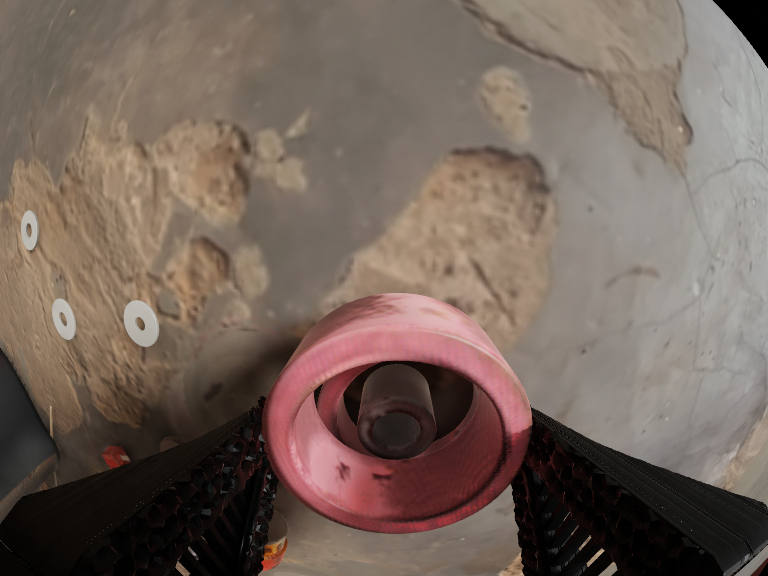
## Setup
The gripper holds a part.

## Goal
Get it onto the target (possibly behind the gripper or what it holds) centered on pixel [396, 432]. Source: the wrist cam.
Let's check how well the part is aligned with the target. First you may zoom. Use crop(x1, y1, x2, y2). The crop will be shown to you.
crop(240, 250, 560, 570)
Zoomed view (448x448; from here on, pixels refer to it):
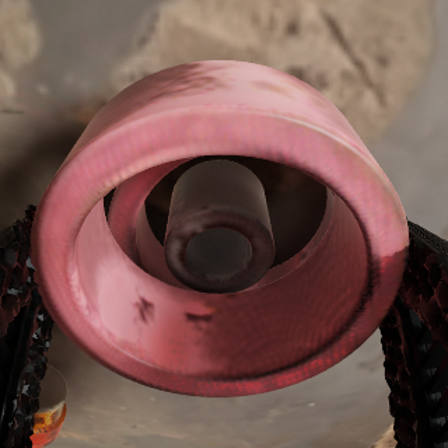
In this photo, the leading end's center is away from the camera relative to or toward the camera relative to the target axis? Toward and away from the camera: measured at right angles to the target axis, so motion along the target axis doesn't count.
Toward
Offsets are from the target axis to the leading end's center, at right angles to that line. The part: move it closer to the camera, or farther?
Farther
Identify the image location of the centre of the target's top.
(219, 255)
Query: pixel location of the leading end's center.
(218, 206)
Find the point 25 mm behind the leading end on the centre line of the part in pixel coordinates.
(219, 275)
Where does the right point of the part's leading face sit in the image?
(366, 199)
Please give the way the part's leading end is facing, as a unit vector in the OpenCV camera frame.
[0.03, -0.23, 0.97]
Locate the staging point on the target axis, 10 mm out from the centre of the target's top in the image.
(219, 281)
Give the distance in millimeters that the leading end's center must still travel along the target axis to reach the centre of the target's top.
3 mm
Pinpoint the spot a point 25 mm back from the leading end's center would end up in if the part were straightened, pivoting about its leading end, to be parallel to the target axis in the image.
(219, 275)
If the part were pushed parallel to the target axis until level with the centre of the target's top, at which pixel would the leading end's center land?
(218, 200)
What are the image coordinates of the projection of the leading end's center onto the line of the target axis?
(219, 262)
